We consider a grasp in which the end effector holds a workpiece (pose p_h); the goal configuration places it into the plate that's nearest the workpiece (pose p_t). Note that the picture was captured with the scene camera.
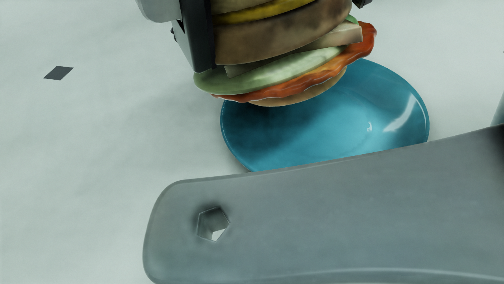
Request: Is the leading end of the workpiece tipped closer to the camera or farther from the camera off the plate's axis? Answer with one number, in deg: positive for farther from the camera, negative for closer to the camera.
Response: -11

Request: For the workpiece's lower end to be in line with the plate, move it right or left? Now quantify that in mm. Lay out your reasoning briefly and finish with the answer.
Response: Leading end at (292, 80), plate at (318, 108)
Gap along the axis ≈ 14.3 mm
Pushed straight in, it lands at (292, 103)
Its miss has a component of 25.7 px left
Scale that way ≈ 2.02 px/mm
Offset = 25.7 / 2.02 = 12.7 mm
Final answer: 12.7 mm right

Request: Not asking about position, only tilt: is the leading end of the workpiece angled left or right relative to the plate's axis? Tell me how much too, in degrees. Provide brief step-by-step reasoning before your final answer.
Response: Leading end at (292, 80)
30 mm back along its center line: (276, 17)
If it were straight, that would be at (292, 20)
The difference has a component of 16.3 px left
At about 2.39 px/mm, that's 16.3 / 2.39 = 6.8 mm
Its back end leans asin(6.8 / 30) = 13° that way, so its leading end points right
Final answer: 13° right

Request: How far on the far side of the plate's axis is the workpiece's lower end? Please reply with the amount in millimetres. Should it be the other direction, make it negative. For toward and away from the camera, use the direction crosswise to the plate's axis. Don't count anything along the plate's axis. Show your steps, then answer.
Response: Leading end at (292, 80), plate at (318, 108)
Gap along the axis ≈ 14.3 mm
Pushed straight in, it lands at (292, 103)
Its miss has a component of 4.9 px farther from the camera
Scale that way ≈ 1.32 px/mm
Offset = 4.9 / 1.32 = 3.7 mm
Final answer: +3.7

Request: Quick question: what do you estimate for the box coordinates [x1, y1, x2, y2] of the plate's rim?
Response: [225, 55, 421, 185]

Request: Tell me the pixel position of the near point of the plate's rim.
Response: (319, 186)

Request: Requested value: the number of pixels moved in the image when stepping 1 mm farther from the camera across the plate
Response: 1.3

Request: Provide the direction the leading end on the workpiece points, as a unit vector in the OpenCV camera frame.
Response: [0.29, 0.79, 0.54]

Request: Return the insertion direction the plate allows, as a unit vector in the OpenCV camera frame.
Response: [0.09, 0.68, 0.73]

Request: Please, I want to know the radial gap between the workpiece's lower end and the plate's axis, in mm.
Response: 13.3
